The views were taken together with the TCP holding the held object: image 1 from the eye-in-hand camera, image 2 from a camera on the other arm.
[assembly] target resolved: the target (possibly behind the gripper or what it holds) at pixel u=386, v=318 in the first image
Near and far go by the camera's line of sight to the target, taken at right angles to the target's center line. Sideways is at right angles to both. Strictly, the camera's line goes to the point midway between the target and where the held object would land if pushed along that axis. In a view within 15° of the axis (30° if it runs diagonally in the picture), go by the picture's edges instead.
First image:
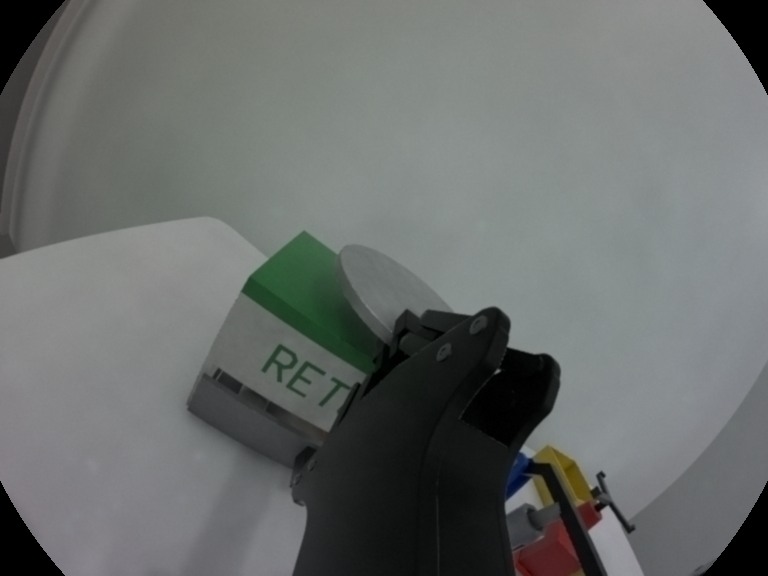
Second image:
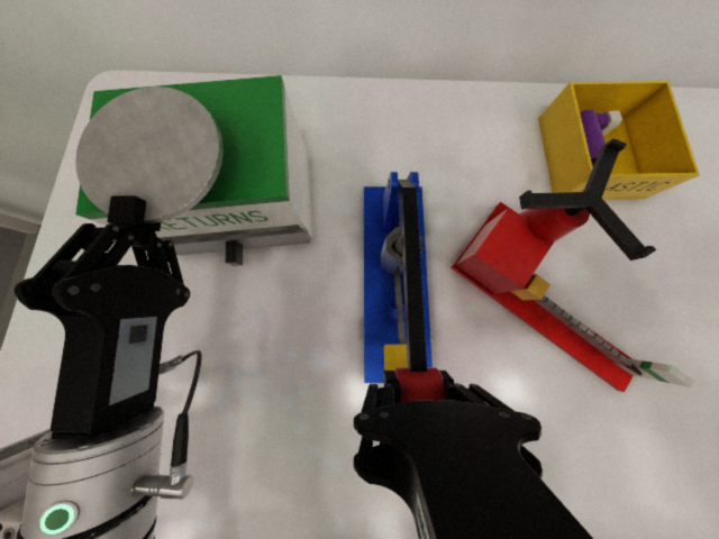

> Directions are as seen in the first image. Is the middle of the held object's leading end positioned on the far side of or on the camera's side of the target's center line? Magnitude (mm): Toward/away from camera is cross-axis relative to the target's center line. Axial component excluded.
32.6 mm to the camera's side

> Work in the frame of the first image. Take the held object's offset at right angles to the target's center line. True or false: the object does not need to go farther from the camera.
False

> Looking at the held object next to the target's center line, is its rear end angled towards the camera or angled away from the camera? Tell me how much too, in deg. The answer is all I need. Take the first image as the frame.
4° towards

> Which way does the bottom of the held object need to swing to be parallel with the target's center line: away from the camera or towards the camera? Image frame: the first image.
towards
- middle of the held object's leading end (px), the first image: (410, 310)
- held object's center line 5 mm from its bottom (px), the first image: (416, 304)
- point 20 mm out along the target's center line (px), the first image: (404, 297)
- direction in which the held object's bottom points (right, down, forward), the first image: [-0.61, 0.72, 0.33]
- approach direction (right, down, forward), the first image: [-0.62, 0.74, 0.26]
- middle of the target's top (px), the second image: (184, 140)
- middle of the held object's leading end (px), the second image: (154, 155)
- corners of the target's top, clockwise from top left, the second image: (93, 90), (281, 74), (286, 195), (74, 215)
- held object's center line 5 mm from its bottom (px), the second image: (148, 151)
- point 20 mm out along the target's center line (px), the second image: (166, 121)
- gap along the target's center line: 24.4 mm
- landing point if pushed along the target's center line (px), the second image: (178, 175)
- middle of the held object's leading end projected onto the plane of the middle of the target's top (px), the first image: (384, 340)
